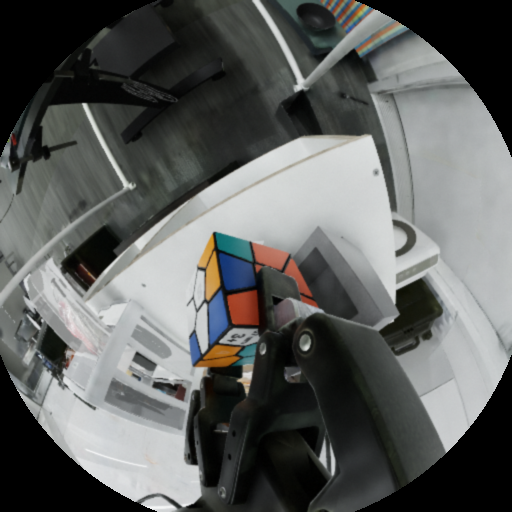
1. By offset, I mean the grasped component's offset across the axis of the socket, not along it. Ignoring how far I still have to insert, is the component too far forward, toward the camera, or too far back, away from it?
It's too far back.

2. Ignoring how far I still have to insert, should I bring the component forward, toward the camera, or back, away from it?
I should bring it forward.

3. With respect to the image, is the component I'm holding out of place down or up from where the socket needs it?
down

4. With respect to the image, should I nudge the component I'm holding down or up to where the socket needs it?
up
